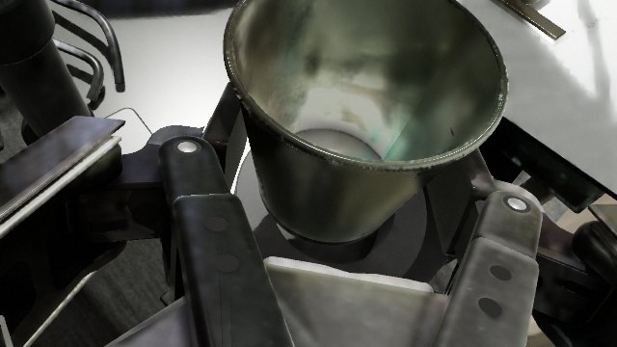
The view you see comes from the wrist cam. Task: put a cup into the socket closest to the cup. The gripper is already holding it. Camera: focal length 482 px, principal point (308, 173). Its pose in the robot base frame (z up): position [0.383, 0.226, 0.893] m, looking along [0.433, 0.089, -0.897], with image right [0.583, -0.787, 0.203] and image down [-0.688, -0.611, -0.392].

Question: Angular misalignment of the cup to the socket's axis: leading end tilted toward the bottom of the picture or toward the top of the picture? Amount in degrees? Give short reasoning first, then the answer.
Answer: Leading end at (325, 186)
50 mm back along its center line: (356, 87)
If it were straight, that would be at (371, 114)
The difference has a component of 27.7 px toward the top of the picture
At about 3.28 px/mm, that's 27.7 / 3.28 = 8.4 mm
Its rear end leans asin(8.4 / 50) = 10° that way, so its leading end points toward the bottom of the picture
=> 10° down

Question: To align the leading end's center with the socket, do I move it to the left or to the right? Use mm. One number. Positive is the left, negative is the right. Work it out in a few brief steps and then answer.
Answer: Leading end at (325, 186), socket at (334, 199)
Gap along the axis ≈ 33.3 mm
Pushed straight in, it lands at (306, 216)
Its miss has a component of 27.8 px to the left
Scale that way ≈ 2.34 px/mm
Offset = 27.8 / 2.34 = 11.9 mm
=> -11.9

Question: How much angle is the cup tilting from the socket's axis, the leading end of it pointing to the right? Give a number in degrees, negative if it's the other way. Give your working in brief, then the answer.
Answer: Leading end at (325, 186)
50 mm back along its center line: (356, 87)
If it were straight, that would be at (371, 114)
The difference has a component of 12.9 px to the left
At about 3.69 px/mm, that's 12.9 / 3.69 = 3.5 mm
Its rear end leans asin(3.5 / 50) = 4° that way, so its leading end points to the right
=> 4

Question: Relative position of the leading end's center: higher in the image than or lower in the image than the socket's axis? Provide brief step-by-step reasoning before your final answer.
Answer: Leading end at (325, 186), socket at (334, 199)
Gap along the axis ≈ 33.3 mm
Pushed straight in, it lands at (306, 216)
Its miss has a component of 18.0 px toward the bottom of the picture
Scale that way ≈ 2.26 px/mm
Offset = 18.0 / 2.26 = 8.0 mm
=> lower

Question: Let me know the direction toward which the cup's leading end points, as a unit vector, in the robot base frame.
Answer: [-0.09, -0.16, -0.98]

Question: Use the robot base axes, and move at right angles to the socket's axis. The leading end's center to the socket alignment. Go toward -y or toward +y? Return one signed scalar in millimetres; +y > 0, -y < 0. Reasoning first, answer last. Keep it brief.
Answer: Move to the right ≈ 11.9 mm, along [0.60, -0.80, 0.00]
Move toward the bottom of the picture ≈ -7.9 mm, along [-0.80, -0.60, 0.00]
y: 11.9 × -0.8 + -7.9 × -0.6 = -4.8 mm
=> -4.8
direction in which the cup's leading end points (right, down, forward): [-0.13, 0.55, 0.83]
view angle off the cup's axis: 33°
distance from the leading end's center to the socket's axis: 14.3 mm
